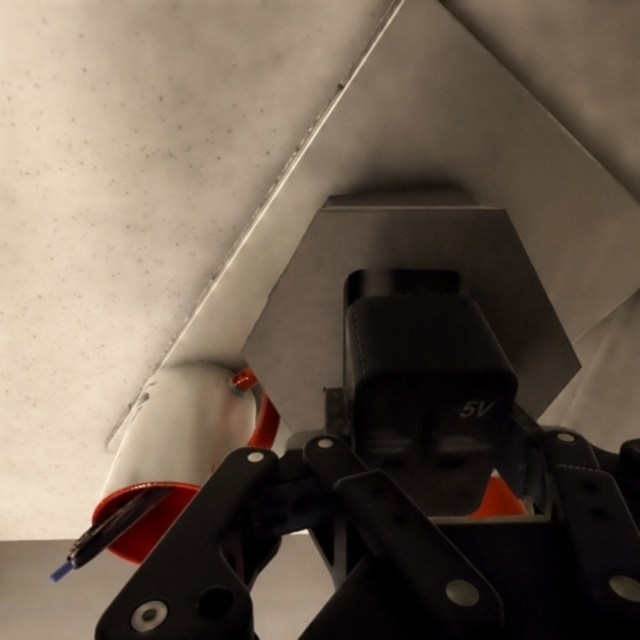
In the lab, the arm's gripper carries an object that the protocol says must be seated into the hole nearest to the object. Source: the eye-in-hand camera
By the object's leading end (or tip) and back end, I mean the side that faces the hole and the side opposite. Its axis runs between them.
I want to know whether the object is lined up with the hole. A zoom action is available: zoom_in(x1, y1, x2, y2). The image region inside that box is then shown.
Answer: zoom_in(230, 190, 590, 550)
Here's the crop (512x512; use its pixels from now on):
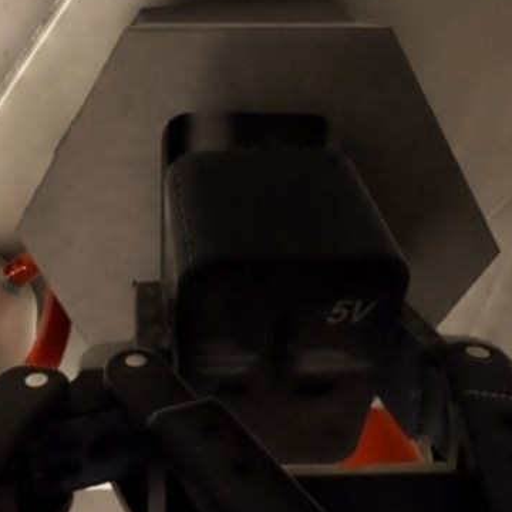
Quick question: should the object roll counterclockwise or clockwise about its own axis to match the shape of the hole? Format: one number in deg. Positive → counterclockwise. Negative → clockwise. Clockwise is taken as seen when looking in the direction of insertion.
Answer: 0.2
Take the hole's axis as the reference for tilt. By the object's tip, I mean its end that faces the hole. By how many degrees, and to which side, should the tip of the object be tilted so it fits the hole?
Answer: 5.7° to the right
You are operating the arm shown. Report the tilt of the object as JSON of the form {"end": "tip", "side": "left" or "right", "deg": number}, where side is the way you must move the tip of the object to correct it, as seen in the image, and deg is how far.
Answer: {"end": "tip", "side": "right", "deg": 5.7}
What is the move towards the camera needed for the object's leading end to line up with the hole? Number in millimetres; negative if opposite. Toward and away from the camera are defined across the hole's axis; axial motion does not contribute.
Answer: 0
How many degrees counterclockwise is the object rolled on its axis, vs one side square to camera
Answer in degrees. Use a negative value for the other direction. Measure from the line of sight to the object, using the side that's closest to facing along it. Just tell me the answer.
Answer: -14.7
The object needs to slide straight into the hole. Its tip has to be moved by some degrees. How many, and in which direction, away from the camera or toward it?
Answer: 20.9 degrees, away from the camera.
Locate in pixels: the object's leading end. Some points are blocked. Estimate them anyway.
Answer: (248, 261)
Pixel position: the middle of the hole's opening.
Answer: (244, 241)
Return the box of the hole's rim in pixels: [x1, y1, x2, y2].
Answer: [159, 111, 342, 362]
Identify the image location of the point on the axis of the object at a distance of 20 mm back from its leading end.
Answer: (261, 314)
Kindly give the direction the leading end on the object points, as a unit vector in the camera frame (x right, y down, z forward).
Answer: [-0.01, -0.58, 0.81]
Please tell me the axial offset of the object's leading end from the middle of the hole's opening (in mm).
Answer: 18
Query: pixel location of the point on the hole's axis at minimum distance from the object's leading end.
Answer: (246, 263)
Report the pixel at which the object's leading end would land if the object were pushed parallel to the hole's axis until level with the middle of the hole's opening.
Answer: (246, 239)
